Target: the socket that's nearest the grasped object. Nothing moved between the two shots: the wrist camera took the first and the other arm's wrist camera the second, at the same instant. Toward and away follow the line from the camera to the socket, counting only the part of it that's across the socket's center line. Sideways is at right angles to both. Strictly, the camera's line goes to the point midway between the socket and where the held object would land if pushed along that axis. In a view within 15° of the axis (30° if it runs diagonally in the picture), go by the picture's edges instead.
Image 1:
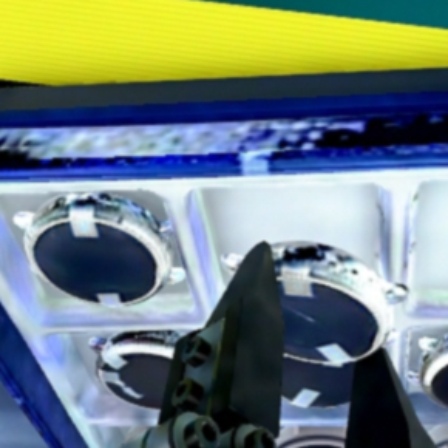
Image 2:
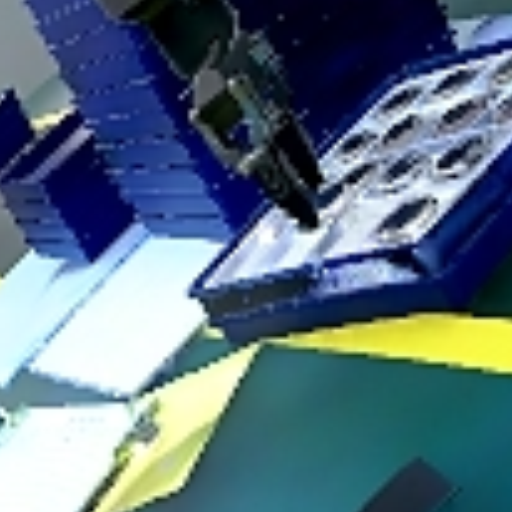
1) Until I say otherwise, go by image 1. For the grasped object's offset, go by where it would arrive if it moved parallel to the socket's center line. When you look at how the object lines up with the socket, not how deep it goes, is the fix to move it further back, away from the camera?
Yes
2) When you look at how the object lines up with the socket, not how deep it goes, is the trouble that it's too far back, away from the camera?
No
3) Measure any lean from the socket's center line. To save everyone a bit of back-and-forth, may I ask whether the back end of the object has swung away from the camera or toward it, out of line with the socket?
Away
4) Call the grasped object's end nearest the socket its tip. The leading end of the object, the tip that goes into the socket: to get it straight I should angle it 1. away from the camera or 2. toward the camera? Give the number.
1
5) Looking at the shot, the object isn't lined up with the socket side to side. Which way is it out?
Right
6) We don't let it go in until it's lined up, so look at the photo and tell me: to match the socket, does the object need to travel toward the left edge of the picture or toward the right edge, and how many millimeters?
Toward the left edge, 7.3 mm
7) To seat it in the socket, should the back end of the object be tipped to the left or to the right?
right
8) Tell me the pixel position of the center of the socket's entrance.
[292, 257]
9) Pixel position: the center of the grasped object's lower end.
[315, 286]
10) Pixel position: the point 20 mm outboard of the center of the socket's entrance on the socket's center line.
[287, 309]
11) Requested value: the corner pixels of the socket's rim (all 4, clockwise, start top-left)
[180, 187], [388, 182], [387, 316], [216, 317]
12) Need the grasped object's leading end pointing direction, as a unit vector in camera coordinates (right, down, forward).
[0.19, -0.69, 0.69]
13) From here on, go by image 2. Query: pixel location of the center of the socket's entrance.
[350, 229]
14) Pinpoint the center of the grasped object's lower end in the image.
[325, 216]
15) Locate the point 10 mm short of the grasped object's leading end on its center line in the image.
[320, 203]
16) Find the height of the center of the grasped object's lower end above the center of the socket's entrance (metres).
0.0174 m
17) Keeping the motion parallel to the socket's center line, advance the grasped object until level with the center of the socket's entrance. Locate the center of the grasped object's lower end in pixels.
[337, 237]
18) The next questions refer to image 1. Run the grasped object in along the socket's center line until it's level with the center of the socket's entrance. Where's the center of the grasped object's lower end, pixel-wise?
[318, 241]
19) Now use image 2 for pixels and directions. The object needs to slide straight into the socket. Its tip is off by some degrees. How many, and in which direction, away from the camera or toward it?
5 degrees, away from the camera.
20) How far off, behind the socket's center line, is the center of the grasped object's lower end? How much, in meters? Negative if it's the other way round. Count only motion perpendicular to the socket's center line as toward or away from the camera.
0.0030
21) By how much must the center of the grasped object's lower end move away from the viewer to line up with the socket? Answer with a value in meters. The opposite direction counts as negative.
-0.0030
